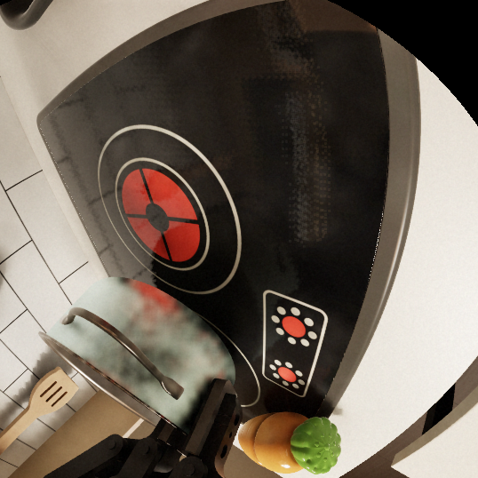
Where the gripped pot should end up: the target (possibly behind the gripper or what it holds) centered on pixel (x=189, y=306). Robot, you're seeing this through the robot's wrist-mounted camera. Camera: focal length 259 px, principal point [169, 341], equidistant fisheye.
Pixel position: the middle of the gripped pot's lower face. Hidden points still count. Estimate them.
[164, 332]
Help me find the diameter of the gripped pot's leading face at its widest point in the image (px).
153 px
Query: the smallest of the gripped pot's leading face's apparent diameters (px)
58 px
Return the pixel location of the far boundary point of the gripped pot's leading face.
[148, 347]
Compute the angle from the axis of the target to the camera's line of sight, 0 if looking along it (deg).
61.7°
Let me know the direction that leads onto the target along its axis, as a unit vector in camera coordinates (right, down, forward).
[0.67, -0.66, 0.34]
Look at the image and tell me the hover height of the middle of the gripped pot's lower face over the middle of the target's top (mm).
14.1 mm
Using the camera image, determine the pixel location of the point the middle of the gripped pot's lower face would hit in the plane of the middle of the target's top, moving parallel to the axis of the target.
[178, 319]
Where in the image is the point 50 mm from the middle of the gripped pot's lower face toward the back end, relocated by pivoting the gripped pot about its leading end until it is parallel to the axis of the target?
[108, 386]
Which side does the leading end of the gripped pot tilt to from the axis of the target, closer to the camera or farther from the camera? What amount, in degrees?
farther, 0.9°
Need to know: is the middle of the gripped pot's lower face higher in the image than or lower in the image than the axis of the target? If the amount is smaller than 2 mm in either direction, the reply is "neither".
neither
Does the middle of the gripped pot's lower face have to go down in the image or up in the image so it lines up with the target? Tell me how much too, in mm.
up, 1.5 mm
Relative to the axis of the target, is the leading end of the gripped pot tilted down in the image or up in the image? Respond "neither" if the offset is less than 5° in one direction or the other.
up
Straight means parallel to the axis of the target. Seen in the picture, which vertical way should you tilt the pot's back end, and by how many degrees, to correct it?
Up, 10.0°
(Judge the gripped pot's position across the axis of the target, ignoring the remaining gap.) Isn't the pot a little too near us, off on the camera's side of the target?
No
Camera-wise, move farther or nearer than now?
Nearer
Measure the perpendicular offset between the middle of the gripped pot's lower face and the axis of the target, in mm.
23.2 mm
